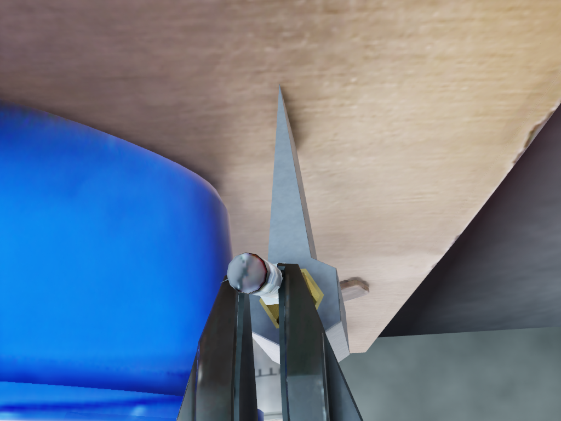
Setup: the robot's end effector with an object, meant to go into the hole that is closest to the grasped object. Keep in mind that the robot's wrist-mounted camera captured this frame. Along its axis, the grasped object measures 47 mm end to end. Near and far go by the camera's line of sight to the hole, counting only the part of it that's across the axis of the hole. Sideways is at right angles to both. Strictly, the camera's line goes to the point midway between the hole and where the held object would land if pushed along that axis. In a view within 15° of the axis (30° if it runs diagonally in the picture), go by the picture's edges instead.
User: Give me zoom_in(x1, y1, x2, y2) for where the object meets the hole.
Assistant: zoom_in(200, 130, 420, 350)
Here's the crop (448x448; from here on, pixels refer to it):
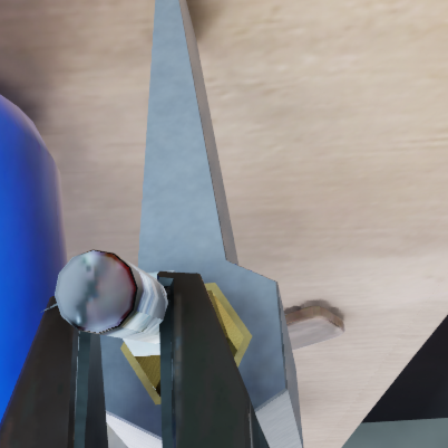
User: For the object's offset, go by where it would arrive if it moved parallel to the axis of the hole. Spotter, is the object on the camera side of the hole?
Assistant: No
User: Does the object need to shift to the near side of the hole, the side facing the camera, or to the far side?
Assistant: near
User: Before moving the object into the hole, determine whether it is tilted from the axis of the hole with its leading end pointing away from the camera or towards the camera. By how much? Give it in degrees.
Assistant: Away, 15 degrees
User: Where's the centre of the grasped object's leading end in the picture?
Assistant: (157, 314)
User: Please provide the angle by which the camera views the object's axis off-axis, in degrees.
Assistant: 7 degrees
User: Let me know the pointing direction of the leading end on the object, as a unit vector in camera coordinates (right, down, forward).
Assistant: [0.11, 0.17, 0.98]
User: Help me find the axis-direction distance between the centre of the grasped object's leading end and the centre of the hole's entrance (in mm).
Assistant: 8.1 mm
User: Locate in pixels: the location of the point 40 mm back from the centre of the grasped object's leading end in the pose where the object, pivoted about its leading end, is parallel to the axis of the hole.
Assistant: (91, 185)
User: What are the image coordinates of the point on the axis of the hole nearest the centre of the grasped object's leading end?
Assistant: (176, 323)
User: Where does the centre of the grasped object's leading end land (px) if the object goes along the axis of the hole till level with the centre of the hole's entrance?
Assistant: (167, 333)
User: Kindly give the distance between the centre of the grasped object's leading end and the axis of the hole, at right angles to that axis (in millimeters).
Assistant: 2.8 mm
